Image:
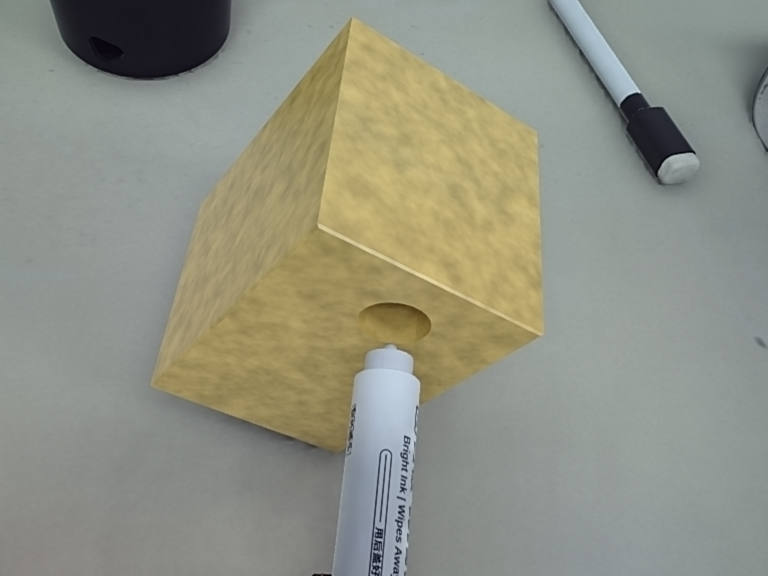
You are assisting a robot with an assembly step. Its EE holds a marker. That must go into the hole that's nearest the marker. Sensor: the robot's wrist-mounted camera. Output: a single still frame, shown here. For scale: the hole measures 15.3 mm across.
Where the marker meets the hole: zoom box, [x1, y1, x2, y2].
[210, 216, 570, 576]
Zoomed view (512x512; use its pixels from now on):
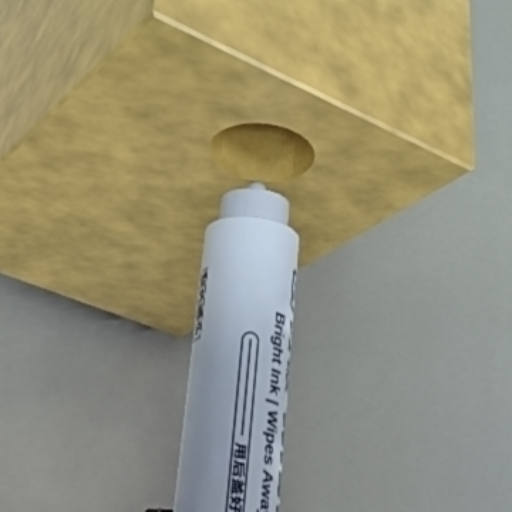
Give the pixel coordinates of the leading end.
(257, 182)
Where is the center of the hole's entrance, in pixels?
(261, 153)
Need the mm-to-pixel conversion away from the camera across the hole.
3.8
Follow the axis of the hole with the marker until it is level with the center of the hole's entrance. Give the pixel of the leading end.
(258, 168)
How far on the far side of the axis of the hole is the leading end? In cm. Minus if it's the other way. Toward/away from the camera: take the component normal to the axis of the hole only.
0.4
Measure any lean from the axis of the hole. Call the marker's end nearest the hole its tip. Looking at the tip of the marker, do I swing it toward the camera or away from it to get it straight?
Away
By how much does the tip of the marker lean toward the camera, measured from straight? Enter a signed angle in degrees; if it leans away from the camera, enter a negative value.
7°
